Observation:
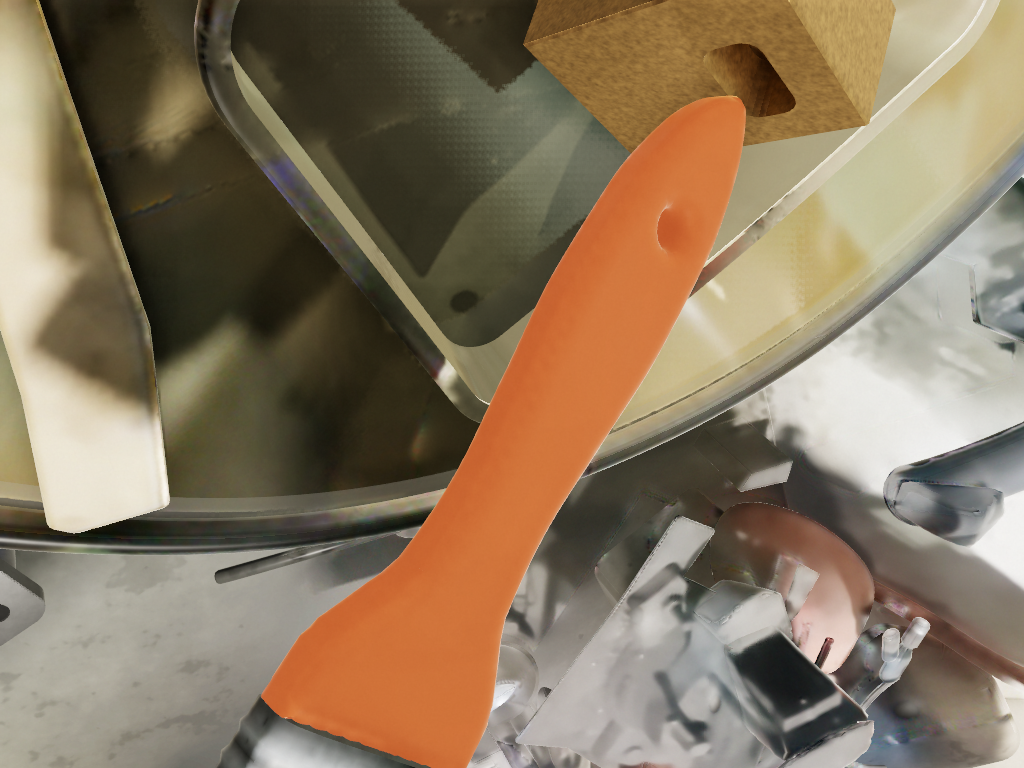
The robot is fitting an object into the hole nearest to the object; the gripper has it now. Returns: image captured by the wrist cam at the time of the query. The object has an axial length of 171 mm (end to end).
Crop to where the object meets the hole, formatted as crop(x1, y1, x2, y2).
crop(530, 0, 990, 460)
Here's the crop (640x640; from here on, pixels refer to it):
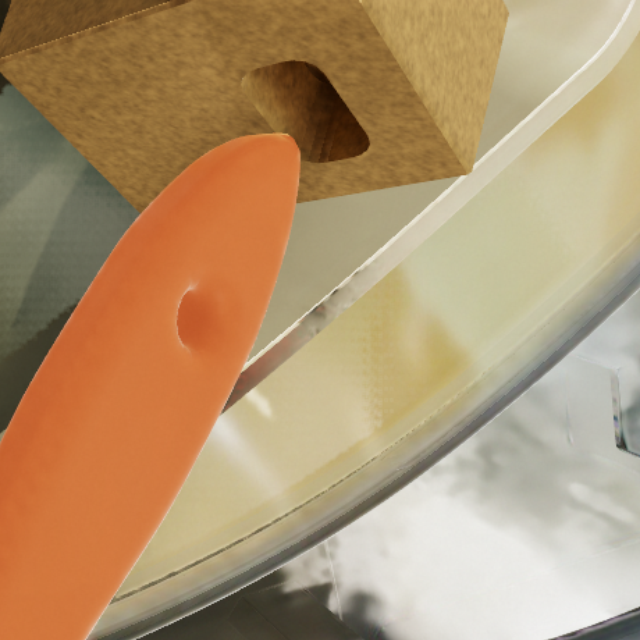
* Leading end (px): (275, 141)
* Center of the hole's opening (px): (306, 114)
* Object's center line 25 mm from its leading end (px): (180, 310)
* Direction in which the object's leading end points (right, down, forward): [0.49, -0.84, 0.23]
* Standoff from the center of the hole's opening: 2.6 mm
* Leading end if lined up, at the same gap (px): (301, 133)
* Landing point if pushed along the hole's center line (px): (280, 122)
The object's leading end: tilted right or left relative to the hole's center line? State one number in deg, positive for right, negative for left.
12
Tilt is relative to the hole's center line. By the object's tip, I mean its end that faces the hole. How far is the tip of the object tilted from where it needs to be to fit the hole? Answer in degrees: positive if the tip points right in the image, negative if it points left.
+12°
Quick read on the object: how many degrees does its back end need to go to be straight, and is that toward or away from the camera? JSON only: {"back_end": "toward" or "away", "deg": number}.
{"back_end": "away", "deg": 2}
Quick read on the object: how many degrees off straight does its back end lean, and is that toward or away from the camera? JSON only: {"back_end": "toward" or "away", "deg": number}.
{"back_end": "toward", "deg": 2}
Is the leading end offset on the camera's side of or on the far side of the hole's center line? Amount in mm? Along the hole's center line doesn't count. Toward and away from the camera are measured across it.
2.4 mm to the far side
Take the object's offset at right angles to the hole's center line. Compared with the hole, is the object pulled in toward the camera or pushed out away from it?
Pushed out
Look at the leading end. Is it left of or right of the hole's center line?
Left
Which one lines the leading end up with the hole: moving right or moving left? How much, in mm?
2.6 mm right
